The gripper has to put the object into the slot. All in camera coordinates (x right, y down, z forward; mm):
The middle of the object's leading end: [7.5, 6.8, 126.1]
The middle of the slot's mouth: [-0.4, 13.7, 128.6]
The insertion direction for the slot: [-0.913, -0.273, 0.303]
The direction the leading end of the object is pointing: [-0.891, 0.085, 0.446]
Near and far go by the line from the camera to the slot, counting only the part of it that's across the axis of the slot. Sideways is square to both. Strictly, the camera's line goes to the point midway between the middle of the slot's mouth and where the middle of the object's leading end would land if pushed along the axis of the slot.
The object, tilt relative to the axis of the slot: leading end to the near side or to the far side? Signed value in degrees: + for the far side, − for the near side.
+12

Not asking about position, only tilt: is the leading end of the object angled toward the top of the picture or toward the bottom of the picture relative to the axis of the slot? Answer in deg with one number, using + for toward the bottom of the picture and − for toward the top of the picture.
+19

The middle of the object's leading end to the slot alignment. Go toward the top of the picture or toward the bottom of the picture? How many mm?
Down, 9 mm
